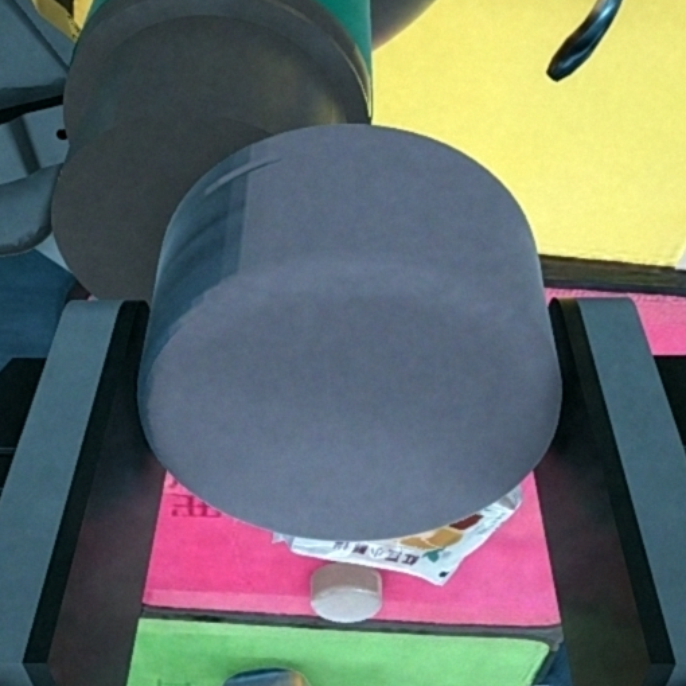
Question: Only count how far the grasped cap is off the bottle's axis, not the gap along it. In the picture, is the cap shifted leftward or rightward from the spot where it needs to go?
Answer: It's shifted rightward.
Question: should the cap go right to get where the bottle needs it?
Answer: no
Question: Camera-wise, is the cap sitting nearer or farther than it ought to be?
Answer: farther
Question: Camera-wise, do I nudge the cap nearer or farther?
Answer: nearer
